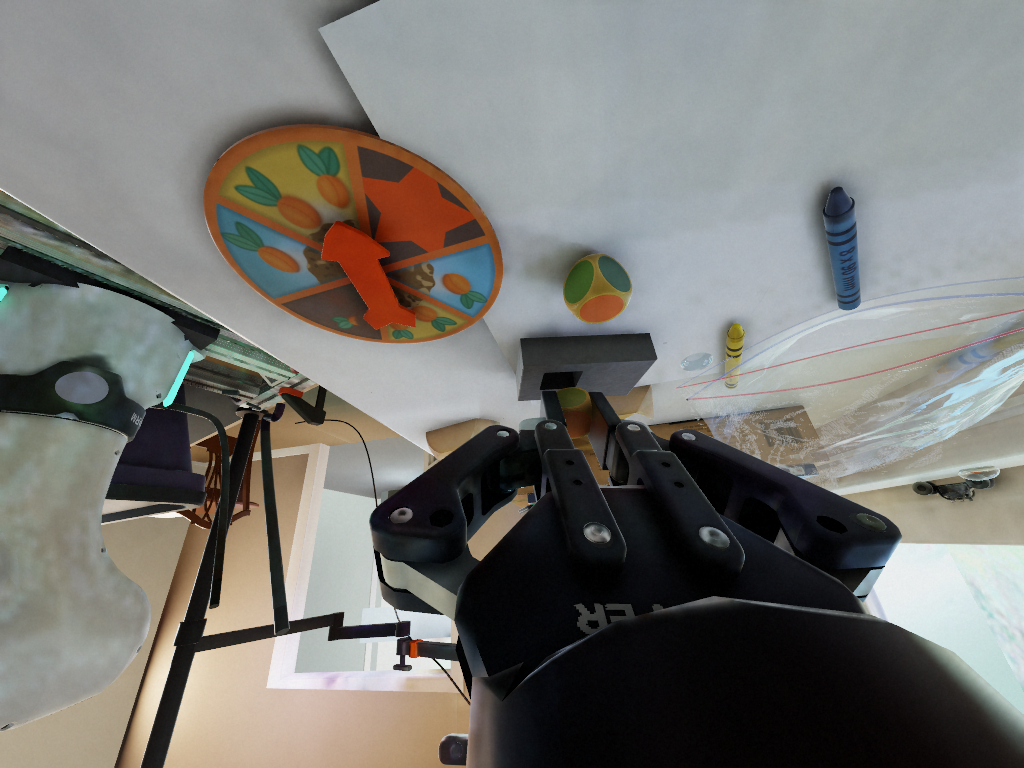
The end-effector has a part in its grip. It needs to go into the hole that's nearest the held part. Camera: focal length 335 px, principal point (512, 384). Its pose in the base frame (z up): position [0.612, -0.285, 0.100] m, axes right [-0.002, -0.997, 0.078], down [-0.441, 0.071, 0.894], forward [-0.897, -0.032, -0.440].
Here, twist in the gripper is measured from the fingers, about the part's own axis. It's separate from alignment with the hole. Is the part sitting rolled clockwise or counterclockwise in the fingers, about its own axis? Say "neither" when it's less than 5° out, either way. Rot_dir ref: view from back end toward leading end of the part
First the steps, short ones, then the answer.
Across its leading end, its midline runs from (550, 404) to (586, 399)
Square in the fingers, that would run from (550, 401) to (586, 402)
So it's rolled about 13° counterclockwise
So: counterclockwise
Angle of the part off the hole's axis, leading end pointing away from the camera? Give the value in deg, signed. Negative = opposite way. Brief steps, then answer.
If it were straight, the part would be seen about 68° from end-on
It's seen about 35° from end-on
Its back end leans 68 - 35 = 33° toward the camera, so its leading end points away from the camera
So: +33
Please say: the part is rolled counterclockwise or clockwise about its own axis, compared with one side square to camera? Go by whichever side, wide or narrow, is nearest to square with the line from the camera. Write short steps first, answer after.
Across its leading end, its midline runs from (550, 404) to (586, 399)
Square to the camera, that would run from (551, 406) to (586, 397)
So it's rolled about 6° clockwise
So: clockwise
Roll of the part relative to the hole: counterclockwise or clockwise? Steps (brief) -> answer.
Across its leading end, its midline runs from (550, 404) to (586, 399)
Matched to the hole, that would run from (550, 401) to (586, 402)
So it's rolled about 12° counterclockwise
So: counterclockwise
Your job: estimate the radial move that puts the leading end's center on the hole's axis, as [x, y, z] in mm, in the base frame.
[-1.3, 2.4, 0.0]
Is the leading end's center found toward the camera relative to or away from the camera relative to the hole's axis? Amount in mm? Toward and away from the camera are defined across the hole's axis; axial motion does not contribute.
toward, 0.8 mm
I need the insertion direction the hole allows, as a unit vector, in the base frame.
[0.00, 0.00, -1.00]
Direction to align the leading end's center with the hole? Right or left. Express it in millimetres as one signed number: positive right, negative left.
-2.6
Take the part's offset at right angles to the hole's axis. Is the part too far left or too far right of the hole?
right
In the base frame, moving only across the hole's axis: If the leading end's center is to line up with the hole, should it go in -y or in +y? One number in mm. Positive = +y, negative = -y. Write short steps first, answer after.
Move right ≈ -2.6 mm, along [0.20, -0.98, 0.00]
Move away from the camera ≈ 0.8 mm, along [-0.98, -0.20, 0.00]
y: -2.6 × -0.98 + 0.8 × -0.2 = 2.4 mm
So: +2.4
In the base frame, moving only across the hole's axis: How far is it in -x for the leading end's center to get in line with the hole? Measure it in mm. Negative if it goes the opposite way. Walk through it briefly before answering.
Move right ≈ -2.6 mm, along [0.20, -0.98, 0.00]
Move away from the camera ≈ 0.8 mm, along [-0.98, -0.20, 0.00]
x: -2.6 × 0.2 + 0.8 × -0.98 = -1.3 mm
So: +1.3
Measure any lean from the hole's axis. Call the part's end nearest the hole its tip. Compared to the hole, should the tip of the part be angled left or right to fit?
Right.
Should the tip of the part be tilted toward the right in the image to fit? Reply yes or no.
yes
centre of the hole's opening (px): (560, 381)
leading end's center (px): (568, 402)
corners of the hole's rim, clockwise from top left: (544, 372), (583, 370), (575, 388), (539, 390)
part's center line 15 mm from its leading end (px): (573, 419)
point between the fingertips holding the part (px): (569, 408)
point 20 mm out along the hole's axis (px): (565, 414)
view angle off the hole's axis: 64°
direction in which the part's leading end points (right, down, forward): [0.00, -0.52, 0.86]
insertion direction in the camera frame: [-0.08, -0.89, 0.44]
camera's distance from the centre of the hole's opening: 18.7 cm
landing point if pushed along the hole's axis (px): (565, 379)
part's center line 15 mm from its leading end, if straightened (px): (573, 428)
